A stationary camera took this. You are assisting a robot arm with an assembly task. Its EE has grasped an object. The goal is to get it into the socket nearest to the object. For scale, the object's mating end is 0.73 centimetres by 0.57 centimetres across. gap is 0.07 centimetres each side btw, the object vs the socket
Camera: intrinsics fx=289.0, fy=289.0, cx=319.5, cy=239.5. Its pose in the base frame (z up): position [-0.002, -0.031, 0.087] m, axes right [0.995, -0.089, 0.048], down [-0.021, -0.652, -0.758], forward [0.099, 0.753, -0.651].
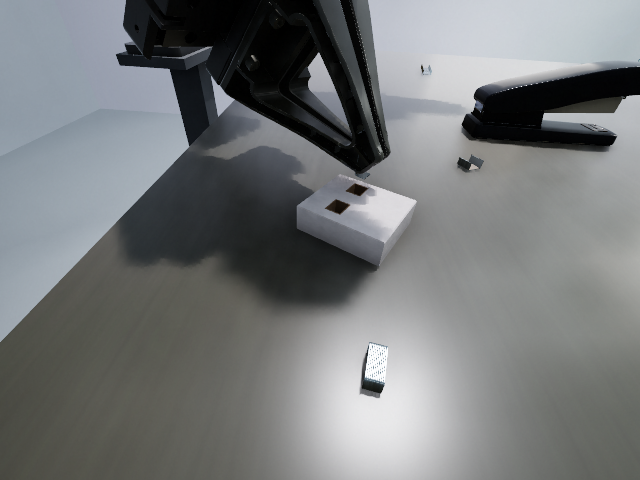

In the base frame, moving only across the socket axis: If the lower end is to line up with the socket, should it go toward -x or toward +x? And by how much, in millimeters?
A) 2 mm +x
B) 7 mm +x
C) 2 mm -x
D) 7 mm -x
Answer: C
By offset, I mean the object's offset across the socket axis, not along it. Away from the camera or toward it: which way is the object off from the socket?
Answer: away
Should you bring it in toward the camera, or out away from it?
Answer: In toward the camera
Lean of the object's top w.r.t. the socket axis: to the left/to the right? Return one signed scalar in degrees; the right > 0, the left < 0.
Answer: 5
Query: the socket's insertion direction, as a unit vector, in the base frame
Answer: [0.00, 0.00, -1.00]
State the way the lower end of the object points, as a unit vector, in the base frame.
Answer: [-0.10, -0.02, -0.99]
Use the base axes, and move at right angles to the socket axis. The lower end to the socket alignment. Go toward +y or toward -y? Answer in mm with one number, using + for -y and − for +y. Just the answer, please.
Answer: 3
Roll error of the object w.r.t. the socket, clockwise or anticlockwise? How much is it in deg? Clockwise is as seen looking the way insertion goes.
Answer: Unclear from this view: somewhere between 22° clockwise and 9° anticlockwise. I'd look again from closer, or from another side.
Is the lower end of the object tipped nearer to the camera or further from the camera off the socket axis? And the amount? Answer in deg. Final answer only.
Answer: nearer, 2°
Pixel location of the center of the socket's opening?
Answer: [357, 189]
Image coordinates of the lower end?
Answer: [362, 175]
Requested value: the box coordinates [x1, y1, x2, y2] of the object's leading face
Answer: [354, 170, 370, 179]
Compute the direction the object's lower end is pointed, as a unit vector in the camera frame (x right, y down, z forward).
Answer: [-0.15, 0.77, 0.63]
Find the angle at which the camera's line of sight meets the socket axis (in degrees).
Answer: 60°
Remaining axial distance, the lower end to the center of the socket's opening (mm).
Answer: 6 mm
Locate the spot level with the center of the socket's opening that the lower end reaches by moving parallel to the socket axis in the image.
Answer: [360, 186]
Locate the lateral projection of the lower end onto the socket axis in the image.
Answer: [359, 177]
